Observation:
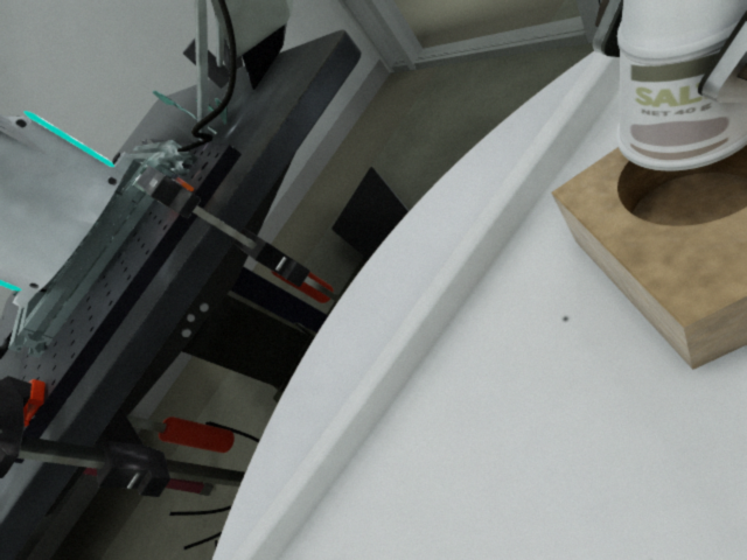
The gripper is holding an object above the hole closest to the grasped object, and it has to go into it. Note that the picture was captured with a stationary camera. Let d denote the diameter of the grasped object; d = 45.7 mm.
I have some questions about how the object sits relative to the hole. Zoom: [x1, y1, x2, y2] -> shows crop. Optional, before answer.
[357, 0, 747, 390]
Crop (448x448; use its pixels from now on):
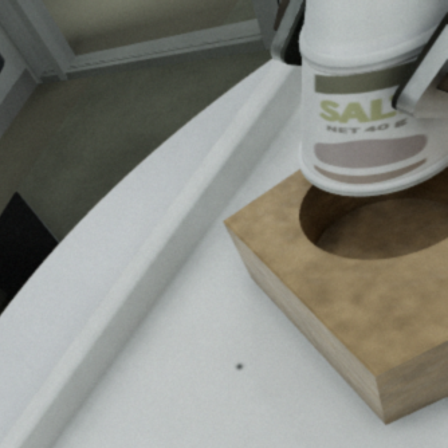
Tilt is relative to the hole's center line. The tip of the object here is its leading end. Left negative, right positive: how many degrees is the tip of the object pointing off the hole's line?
-5°
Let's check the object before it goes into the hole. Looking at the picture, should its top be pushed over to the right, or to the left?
Left
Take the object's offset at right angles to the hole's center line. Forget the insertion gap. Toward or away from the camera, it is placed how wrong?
Too far away from the camera
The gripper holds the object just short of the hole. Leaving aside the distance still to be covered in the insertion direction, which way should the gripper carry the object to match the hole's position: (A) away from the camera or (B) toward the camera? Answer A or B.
B
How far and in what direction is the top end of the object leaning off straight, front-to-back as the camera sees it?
2° toward the camera
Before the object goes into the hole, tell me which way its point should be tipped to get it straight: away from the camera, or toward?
Toward
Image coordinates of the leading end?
(376, 142)
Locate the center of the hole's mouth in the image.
(381, 199)
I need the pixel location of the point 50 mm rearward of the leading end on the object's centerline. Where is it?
(380, 5)
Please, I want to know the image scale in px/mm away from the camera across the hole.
2.2
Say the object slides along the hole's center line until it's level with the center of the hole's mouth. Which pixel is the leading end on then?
(379, 168)
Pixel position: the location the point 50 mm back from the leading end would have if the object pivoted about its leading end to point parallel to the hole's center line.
(361, 8)
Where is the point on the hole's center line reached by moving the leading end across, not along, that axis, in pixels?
(379, 174)
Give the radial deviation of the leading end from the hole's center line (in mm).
14.6 mm
